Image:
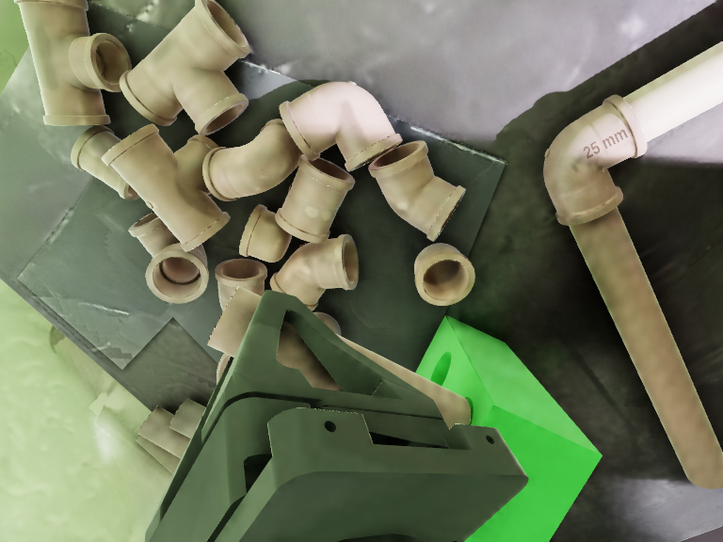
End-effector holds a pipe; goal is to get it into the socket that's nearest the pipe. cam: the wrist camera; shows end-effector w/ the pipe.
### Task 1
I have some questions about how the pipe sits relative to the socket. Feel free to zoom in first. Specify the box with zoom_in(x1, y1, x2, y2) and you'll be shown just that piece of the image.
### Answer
zoom_in(220, 220, 530, 530)
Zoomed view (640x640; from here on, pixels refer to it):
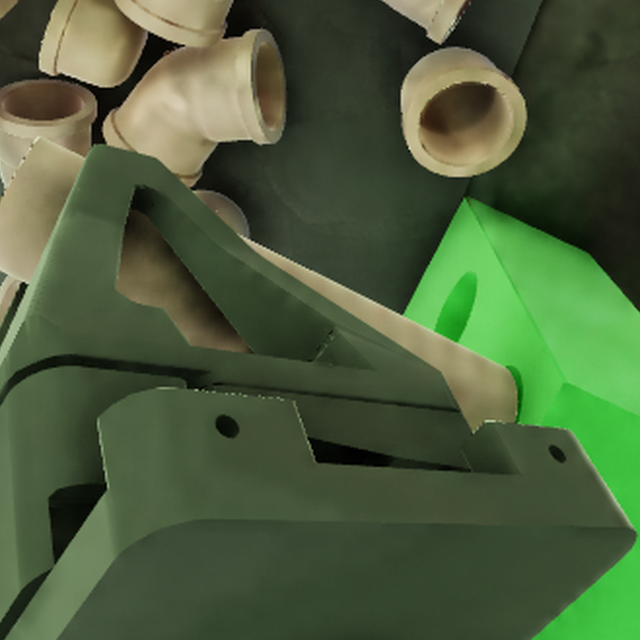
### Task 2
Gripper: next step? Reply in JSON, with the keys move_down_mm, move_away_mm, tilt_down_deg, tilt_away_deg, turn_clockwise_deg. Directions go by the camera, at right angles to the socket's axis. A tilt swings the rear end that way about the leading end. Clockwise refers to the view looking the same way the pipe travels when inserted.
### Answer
{"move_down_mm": 0.5, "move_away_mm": 1.6, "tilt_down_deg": 1, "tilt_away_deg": 9, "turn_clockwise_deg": 0}
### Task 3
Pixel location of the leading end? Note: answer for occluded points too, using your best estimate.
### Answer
(480, 424)
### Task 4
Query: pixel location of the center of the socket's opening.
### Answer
(488, 430)
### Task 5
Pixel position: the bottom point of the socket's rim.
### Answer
(463, 497)
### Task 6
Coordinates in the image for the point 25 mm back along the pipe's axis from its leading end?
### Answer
(380, 376)
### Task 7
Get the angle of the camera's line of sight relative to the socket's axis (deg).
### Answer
70
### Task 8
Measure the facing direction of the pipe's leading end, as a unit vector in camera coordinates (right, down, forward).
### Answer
[0.87, 0.46, 0.17]
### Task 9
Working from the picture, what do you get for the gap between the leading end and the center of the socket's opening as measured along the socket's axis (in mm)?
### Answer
2.5
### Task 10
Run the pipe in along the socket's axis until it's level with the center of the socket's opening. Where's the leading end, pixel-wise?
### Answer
(491, 429)
